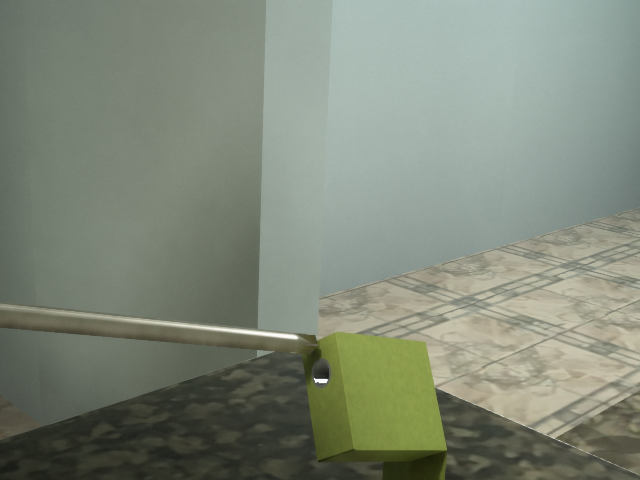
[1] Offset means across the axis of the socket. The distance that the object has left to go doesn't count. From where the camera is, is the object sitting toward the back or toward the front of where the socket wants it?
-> back
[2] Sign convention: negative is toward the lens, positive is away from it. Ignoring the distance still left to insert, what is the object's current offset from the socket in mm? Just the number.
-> 3
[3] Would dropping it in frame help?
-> Yes
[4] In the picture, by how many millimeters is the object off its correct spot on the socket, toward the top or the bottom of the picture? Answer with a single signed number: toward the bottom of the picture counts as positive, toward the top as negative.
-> -8 mm
